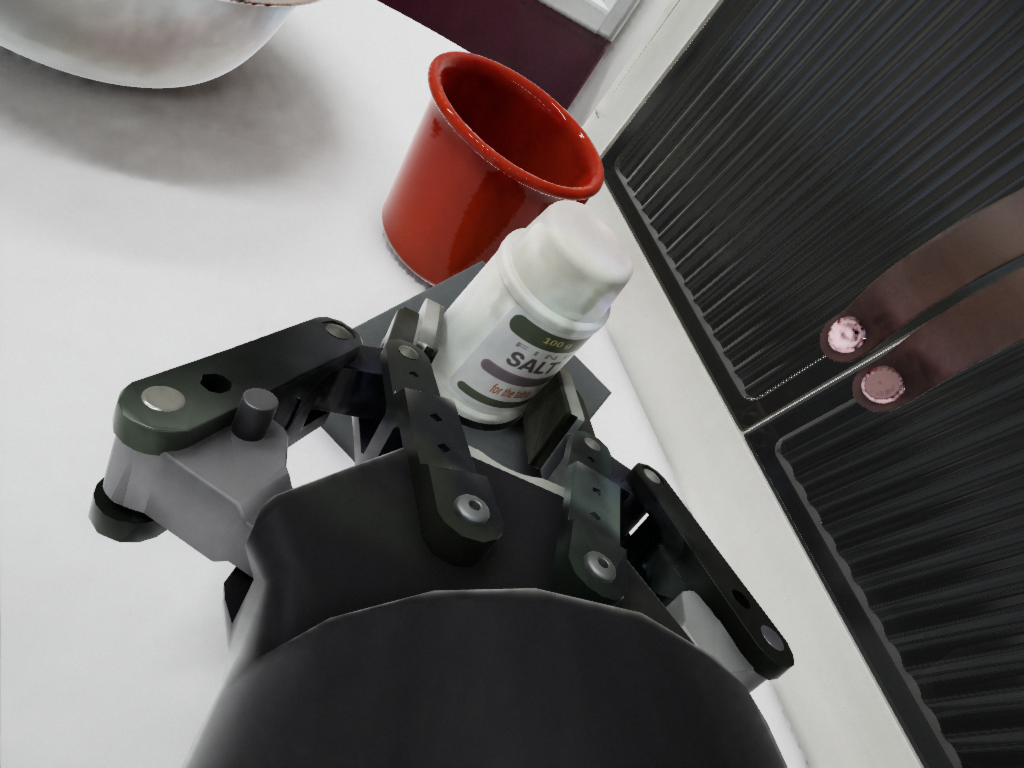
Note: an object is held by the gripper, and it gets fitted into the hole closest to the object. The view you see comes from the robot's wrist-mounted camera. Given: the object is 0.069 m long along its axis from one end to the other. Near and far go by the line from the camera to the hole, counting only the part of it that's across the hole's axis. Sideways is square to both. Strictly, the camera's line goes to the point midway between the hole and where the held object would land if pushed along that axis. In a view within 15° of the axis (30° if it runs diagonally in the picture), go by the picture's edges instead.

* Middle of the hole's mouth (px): [474, 374]
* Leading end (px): [476, 369]
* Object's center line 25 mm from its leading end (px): [512, 328]
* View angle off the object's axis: 45 degrees
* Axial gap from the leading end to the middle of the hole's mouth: 2.4 mm
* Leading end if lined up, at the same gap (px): [477, 370]
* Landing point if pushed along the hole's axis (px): [472, 373]

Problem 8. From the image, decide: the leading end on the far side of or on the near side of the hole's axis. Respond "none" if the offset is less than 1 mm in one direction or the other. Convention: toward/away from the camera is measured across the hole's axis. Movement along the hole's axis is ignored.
none
